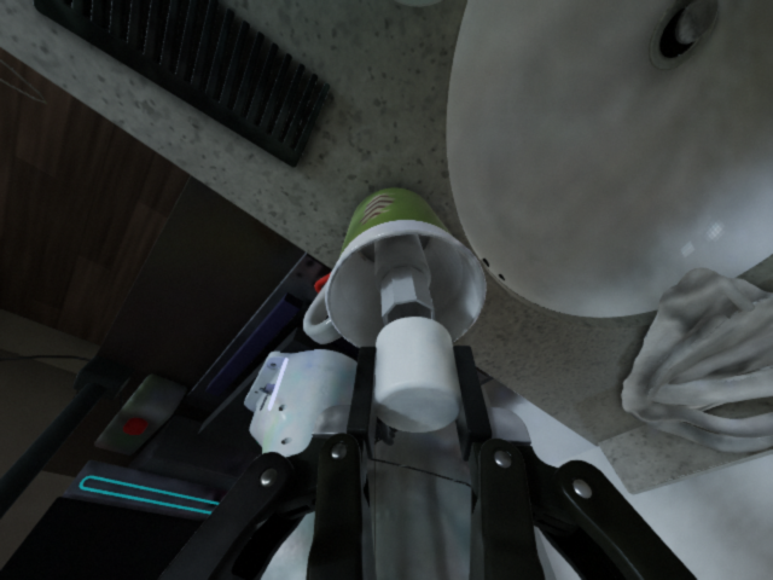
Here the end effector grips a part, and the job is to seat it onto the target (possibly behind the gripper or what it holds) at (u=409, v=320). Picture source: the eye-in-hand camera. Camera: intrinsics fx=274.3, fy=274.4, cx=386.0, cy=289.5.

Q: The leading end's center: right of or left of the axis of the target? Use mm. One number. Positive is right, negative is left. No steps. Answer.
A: +0.4
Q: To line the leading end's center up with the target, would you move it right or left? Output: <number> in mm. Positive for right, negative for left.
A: -0.4
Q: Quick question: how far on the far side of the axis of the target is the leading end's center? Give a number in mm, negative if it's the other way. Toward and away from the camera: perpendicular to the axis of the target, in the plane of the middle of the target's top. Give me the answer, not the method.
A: -2.9
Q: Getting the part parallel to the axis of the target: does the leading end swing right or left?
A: left
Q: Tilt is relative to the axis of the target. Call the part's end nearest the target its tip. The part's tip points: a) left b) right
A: b
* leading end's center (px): (413, 342)
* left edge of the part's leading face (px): (377, 345)
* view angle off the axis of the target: 42.9°
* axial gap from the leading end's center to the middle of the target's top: 17.8 mm
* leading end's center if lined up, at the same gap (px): (413, 346)
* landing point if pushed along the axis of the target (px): (409, 316)
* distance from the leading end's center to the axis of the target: 2.9 mm
